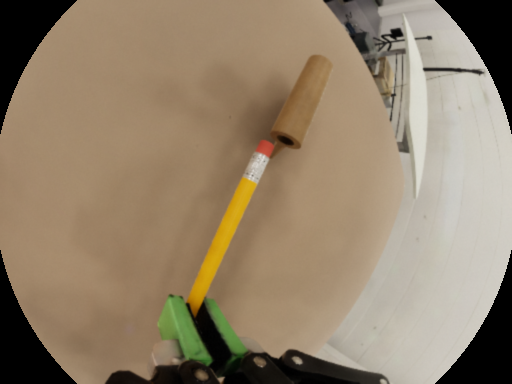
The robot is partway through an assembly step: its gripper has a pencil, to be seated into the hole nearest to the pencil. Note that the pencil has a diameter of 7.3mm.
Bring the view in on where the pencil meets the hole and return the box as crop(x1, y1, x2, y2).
crop(220, 90, 330, 200)
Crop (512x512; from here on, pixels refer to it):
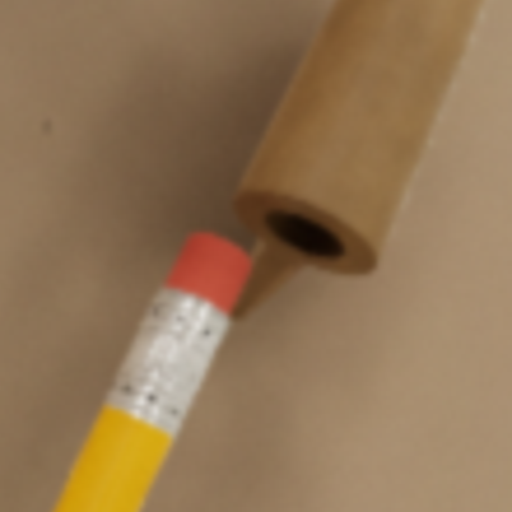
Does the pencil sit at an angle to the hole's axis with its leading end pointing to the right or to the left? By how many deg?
0.3° left
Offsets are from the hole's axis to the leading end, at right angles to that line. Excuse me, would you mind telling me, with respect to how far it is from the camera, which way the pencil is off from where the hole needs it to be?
Too near the camera
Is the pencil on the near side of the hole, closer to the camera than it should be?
Yes
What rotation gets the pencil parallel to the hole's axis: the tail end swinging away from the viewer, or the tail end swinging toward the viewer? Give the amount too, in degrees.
0.5° away
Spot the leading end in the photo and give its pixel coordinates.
(221, 248)
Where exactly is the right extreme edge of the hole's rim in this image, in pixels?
(343, 254)
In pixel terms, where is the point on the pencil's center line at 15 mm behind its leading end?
(153, 389)
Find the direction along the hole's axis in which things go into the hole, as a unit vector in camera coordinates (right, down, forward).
[0.43, -0.90, 0.05]
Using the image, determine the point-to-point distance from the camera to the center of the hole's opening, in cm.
8.6 cm
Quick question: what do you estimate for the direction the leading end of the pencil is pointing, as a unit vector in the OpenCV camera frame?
[0.42, -0.90, 0.06]
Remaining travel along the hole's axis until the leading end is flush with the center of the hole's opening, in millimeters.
6.3 mm
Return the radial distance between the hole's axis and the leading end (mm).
7.6
